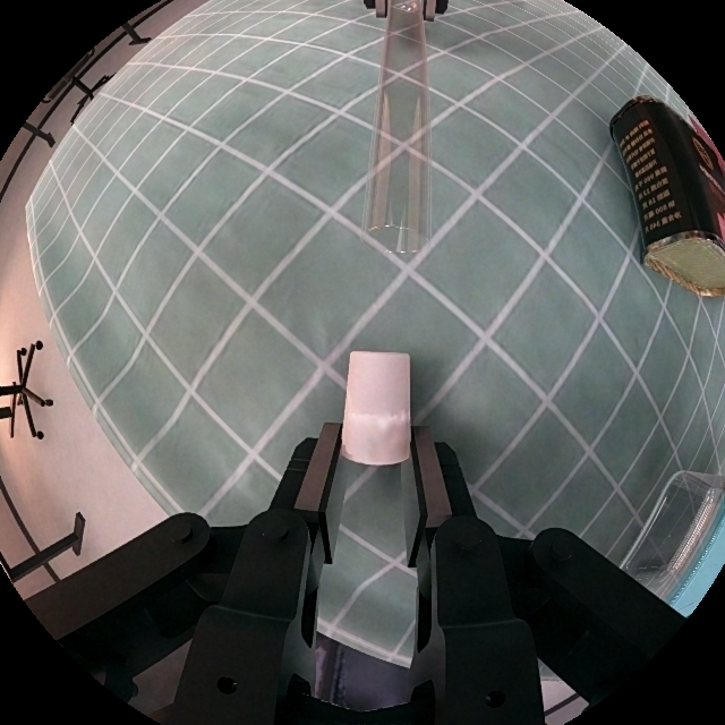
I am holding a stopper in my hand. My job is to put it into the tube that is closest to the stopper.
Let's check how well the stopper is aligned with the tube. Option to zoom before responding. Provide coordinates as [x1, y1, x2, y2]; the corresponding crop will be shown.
[220, 210, 590, 580]
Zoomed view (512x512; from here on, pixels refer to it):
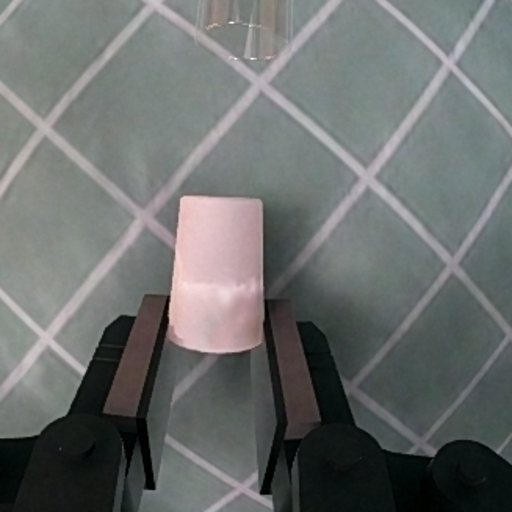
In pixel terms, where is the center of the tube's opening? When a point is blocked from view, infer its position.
x=243, y=45
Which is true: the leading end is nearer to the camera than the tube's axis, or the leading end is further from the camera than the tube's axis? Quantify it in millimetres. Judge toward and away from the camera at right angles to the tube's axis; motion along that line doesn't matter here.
0.3 mm further
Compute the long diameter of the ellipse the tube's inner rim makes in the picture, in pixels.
89
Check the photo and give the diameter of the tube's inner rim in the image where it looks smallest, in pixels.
33
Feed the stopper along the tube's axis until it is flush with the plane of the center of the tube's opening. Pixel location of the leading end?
x=234, y=45
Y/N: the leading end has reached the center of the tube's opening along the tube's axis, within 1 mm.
No
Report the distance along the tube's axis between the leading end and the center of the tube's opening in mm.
31.3 mm
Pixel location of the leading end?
x=221, y=197
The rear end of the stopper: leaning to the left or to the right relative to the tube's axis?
Right
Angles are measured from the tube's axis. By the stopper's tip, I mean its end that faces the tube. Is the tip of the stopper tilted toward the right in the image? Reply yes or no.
no
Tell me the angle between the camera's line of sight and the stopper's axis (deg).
89
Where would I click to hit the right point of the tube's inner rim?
x=287, y=49
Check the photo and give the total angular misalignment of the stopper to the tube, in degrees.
3
